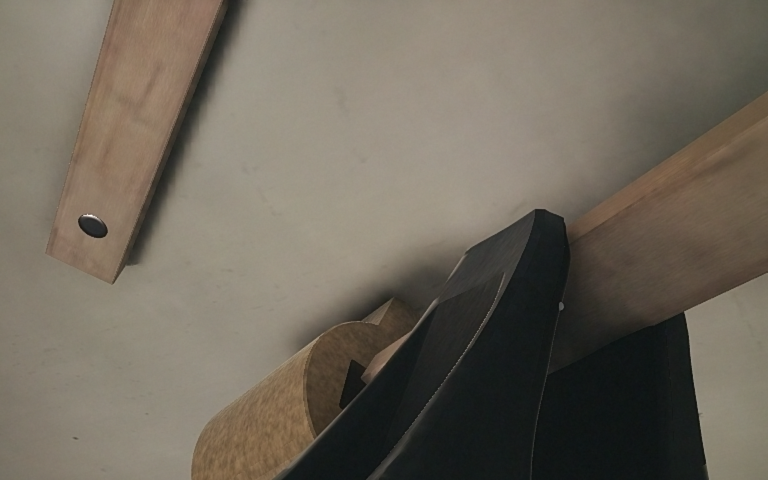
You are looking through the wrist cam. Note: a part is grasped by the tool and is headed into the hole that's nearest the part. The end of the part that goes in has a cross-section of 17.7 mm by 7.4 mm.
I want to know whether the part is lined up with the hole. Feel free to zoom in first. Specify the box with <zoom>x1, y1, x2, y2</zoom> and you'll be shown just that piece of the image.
<zoom>290, 290, 480, 480</zoom>
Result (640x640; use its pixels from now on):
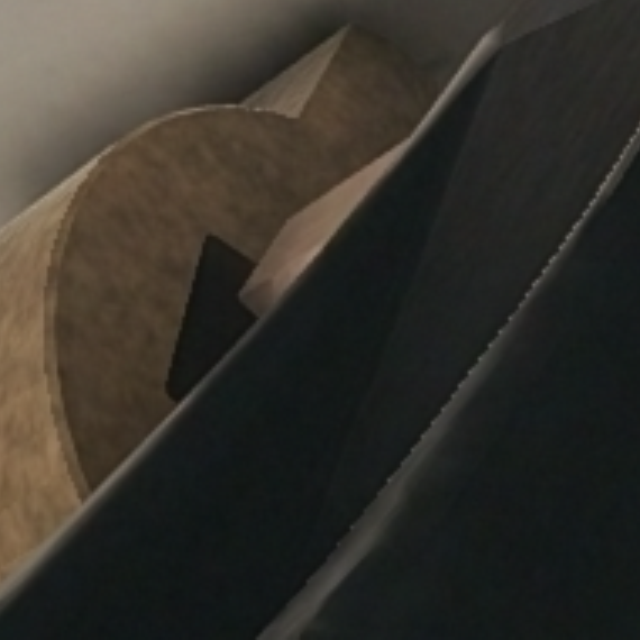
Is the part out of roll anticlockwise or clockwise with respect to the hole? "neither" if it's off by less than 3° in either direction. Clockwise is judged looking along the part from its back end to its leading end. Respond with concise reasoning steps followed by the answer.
Across its leading end, its midline runs from (261, 257) to (468, 441)
Matched to the hole, that would run from (248, 283) to (478, 414)
So it's rolled about 13° clockwise
So: clockwise
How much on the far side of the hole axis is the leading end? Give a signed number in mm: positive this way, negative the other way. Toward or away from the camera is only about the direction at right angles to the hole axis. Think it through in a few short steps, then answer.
Leading end at (365, 349), hole at (327, 404)
Gap along the axis ≈ 4.6 mm
Pushed straight in, it lands at (319, 377)
Its miss has a component of 5.6 px further from the camera
Scale that way ≈ 10.84 px/mm
Offset = 5.6 / 10.84 = 0.5 mm
So: 0.5
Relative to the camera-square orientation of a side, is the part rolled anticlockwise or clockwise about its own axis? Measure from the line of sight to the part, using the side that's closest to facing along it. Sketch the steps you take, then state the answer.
Across its leading end, its midline runs from (261, 257) to (468, 441)
Square to the camera, that would run from (297, 225) to (435, 477)
So it's rolled about 24° anticlockwise
So: anticlockwise
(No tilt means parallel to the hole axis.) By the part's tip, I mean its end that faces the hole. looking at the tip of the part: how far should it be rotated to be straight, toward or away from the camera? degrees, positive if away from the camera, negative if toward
-12°
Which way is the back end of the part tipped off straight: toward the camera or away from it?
The back end is tipped toward the camera.
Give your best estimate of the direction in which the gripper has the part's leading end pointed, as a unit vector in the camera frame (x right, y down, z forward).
[-0.50, 0.45, 0.74]
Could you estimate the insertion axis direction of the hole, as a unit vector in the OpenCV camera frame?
[-0.63, 0.51, 0.58]
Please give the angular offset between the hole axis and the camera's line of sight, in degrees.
47
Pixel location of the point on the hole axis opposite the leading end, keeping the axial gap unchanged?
(374, 377)
